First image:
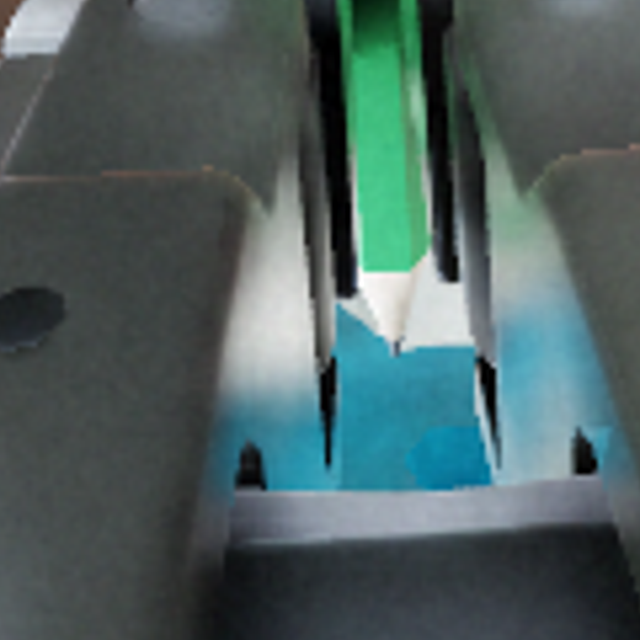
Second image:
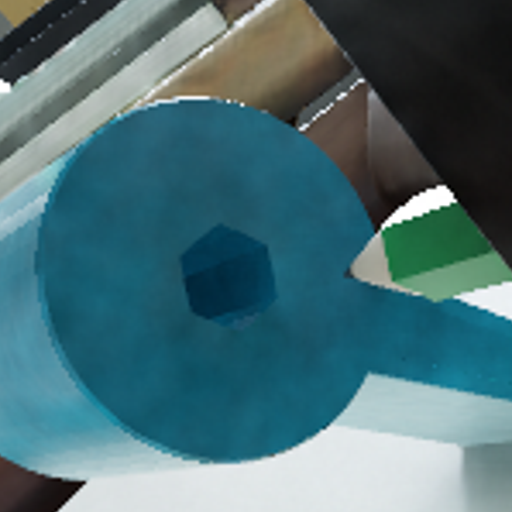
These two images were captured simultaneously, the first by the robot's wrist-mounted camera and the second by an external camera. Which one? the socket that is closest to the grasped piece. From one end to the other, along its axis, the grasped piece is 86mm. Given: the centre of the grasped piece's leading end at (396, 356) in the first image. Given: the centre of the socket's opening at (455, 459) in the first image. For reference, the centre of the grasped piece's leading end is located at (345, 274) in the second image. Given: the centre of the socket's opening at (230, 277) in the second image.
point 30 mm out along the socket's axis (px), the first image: (436, 157)
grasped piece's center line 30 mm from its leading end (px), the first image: (374, 51)
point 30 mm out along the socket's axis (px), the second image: (438, 198)
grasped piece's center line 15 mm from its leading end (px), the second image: (452, 240)
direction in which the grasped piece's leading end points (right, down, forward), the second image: [-0.63, 0.12, 0.77]
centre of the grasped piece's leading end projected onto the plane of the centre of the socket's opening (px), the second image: (303, 288)
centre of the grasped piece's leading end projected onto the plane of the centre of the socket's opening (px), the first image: (401, 421)
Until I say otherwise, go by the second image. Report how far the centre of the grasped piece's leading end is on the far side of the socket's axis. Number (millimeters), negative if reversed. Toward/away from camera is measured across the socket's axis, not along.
6.0
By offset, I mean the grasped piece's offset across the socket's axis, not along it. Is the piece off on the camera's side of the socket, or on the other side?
the other side
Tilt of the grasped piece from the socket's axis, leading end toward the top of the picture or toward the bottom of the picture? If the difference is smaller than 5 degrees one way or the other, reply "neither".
neither
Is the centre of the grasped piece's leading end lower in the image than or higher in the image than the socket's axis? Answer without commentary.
lower
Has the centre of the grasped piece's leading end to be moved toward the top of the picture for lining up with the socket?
yes
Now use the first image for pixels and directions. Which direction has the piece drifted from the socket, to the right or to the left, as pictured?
It has drifted to the left.
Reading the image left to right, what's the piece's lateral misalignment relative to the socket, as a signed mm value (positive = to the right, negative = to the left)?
-4.5 mm
